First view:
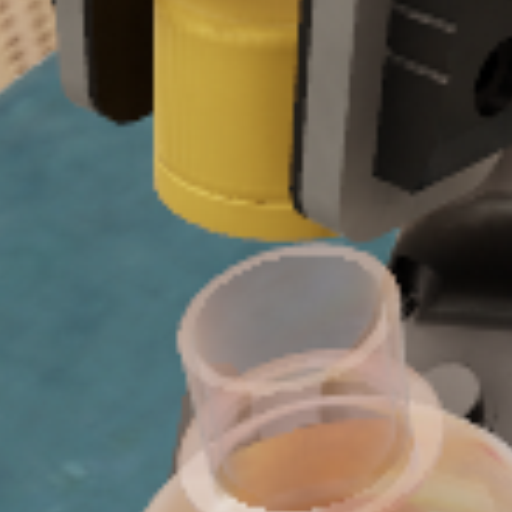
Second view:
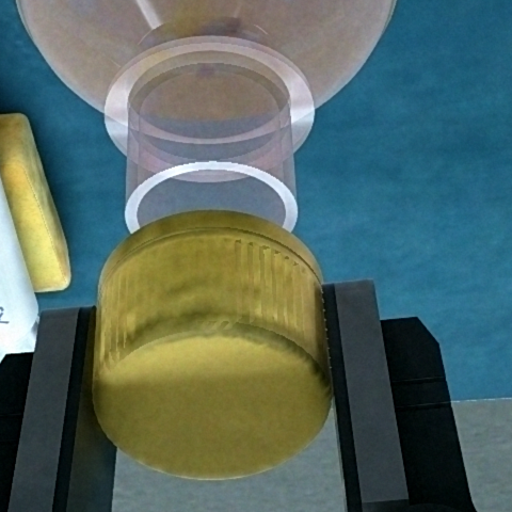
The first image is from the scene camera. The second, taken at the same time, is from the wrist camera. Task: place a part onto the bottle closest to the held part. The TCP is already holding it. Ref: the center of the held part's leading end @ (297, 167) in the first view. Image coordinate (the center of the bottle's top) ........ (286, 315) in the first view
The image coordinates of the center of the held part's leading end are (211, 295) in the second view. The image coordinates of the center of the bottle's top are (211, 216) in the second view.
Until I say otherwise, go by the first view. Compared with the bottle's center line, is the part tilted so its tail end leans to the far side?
yes
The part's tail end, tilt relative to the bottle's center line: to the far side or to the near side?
far side
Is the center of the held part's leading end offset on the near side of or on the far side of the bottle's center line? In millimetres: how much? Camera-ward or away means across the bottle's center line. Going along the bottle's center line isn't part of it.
far side, 2.3 mm
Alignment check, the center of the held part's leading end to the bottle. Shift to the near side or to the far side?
near side
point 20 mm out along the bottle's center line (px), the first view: (258, 162)
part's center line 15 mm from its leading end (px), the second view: (212, 378)
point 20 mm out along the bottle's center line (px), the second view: (212, 333)
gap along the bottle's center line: 16.7 mm
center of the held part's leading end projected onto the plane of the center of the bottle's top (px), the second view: (210, 197)
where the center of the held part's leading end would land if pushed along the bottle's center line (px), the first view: (317, 294)
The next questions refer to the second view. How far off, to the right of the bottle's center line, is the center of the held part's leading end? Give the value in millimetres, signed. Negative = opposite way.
-0.1
